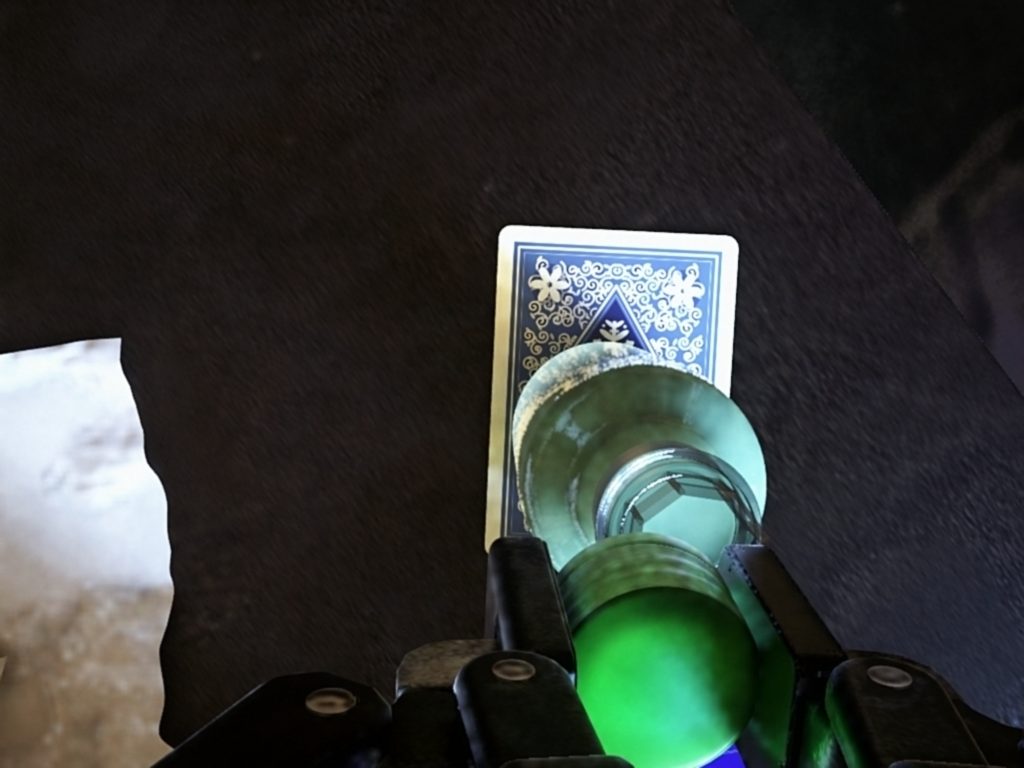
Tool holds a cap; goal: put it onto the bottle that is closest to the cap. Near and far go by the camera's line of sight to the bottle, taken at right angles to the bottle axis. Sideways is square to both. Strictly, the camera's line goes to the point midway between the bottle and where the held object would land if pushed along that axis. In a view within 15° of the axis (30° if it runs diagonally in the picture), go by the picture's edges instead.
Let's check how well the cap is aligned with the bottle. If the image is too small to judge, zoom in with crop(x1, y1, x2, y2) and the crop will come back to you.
crop(380, 268, 880, 768)
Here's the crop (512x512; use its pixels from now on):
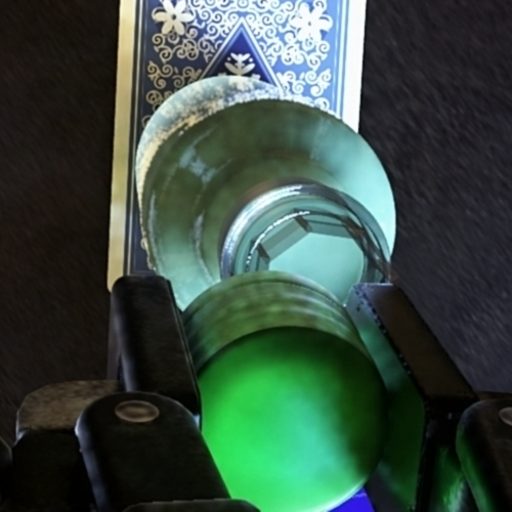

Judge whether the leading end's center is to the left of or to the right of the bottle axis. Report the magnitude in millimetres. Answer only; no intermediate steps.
Left, 12 mm

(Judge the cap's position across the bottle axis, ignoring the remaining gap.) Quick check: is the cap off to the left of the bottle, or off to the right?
It's off to the left.

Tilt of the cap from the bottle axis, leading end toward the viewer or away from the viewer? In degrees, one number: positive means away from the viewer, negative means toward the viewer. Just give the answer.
-10

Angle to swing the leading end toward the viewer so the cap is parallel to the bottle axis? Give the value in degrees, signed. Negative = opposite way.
-10

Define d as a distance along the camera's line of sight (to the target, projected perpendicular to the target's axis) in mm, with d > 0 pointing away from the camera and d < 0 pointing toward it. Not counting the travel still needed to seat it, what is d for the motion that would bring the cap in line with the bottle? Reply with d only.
-1

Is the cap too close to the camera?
No.
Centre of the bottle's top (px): (325,295)
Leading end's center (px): (262,362)
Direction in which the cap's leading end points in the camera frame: [-0.05, -0.25, 0.97]

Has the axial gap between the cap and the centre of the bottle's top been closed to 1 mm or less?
No
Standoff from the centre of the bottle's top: 8 mm
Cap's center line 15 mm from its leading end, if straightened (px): (276,395)
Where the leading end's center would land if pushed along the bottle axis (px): (255,345)
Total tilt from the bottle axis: 10°
